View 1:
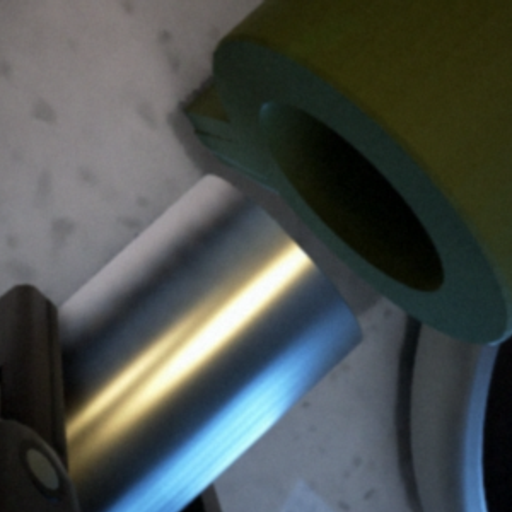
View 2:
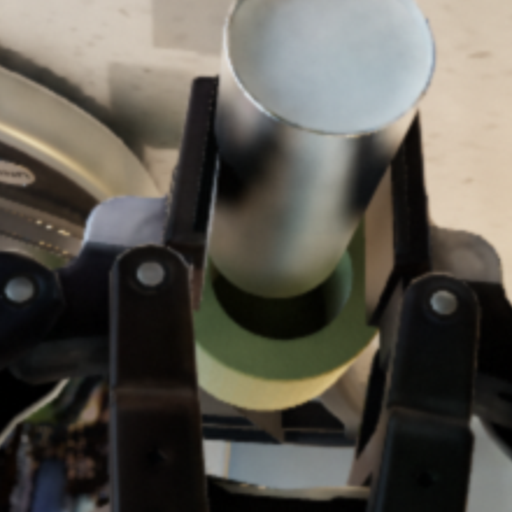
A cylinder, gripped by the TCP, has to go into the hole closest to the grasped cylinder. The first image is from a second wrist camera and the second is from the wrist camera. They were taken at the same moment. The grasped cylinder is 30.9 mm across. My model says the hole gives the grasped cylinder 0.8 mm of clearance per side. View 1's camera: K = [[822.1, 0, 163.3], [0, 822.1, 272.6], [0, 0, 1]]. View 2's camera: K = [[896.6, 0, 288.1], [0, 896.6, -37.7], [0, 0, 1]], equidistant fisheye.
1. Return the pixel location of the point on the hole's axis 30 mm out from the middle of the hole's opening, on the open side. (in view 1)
[176, 356]

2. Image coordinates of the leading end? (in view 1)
[281, 259]

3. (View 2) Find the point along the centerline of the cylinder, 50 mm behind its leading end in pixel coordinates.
[304, 131]

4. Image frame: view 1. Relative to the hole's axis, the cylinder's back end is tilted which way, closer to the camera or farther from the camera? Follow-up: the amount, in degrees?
0°

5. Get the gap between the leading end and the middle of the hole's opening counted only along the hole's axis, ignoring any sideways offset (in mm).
10 mm

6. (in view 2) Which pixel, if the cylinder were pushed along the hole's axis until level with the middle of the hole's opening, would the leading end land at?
[270, 246]

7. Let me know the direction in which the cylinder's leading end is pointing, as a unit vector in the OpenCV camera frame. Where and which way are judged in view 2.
[-0.12, 0.60, 0.79]

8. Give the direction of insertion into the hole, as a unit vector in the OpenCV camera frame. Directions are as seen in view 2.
[-0.12, 0.60, 0.79]

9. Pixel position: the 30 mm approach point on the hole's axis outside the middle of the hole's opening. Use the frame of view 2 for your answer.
[298, 227]

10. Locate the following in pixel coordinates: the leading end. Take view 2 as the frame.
[274, 231]

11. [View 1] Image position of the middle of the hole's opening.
[346, 199]

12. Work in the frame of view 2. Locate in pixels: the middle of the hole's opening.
[281, 271]

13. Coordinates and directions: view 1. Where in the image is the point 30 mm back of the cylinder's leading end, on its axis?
[119, 408]

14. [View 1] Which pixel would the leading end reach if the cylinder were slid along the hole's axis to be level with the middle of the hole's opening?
[335, 208]

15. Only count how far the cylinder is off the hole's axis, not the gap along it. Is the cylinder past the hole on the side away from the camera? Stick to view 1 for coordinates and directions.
Yes

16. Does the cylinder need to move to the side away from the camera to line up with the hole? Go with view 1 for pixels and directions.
No

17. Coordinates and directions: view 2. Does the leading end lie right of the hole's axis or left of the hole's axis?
Left

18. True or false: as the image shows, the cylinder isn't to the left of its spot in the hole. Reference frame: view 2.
False
